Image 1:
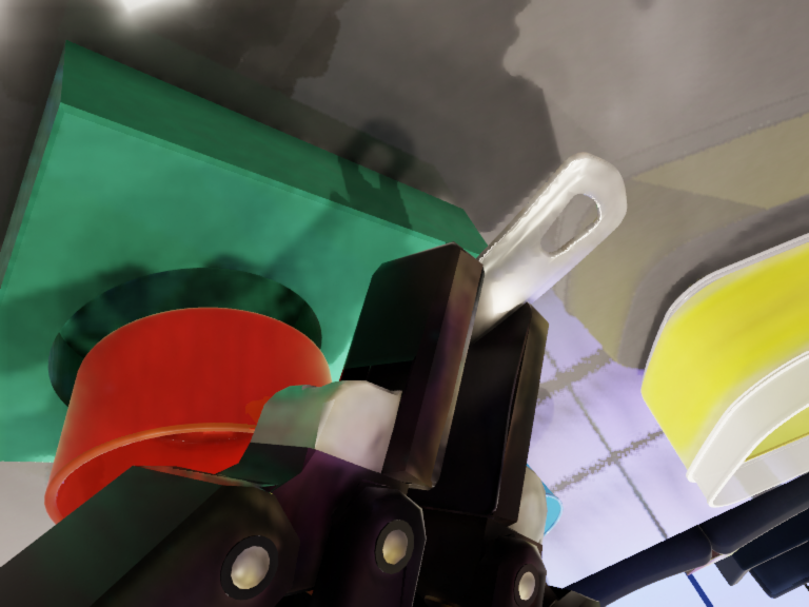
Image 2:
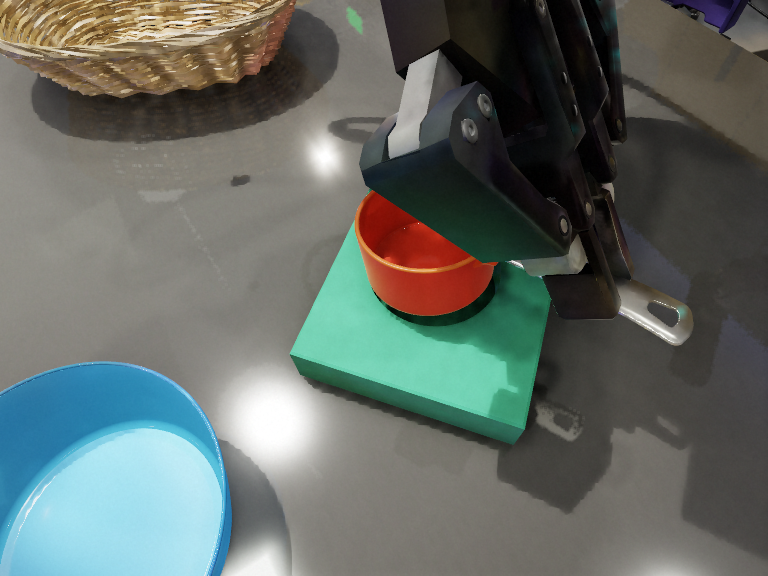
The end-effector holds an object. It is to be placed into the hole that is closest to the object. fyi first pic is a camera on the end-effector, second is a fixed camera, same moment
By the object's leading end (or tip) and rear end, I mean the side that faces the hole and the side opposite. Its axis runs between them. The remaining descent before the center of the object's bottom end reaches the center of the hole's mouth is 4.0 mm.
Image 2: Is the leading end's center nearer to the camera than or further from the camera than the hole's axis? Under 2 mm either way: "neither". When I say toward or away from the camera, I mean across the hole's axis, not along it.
nearer
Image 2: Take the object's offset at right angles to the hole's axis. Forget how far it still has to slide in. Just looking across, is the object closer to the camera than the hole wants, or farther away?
closer
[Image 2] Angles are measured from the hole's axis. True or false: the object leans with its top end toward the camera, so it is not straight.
False
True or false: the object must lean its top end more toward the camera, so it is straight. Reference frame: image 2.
True
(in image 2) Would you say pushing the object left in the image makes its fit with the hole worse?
Yes
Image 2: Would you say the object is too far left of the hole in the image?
Yes
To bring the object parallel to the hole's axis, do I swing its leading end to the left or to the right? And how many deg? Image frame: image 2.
4° left
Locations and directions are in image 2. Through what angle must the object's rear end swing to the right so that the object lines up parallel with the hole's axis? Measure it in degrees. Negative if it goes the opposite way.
4
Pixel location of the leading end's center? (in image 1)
(211, 380)
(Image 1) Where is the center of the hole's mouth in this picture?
(197, 362)
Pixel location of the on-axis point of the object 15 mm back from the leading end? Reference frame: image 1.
(210, 431)
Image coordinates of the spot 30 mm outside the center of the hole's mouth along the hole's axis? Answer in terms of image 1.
(212, 465)
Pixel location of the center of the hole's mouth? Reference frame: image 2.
(433, 266)
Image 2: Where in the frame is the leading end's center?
(428, 267)
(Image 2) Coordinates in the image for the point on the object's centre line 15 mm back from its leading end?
(427, 245)
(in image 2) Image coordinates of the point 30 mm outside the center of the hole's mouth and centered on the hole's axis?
(436, 227)
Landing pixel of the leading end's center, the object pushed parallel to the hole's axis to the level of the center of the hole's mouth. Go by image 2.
(428, 271)
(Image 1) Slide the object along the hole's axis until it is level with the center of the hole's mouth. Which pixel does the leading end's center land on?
(210, 368)
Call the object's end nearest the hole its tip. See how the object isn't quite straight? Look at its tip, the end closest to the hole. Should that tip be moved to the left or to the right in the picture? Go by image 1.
Left
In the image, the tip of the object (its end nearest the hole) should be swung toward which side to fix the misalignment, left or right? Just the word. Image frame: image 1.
left
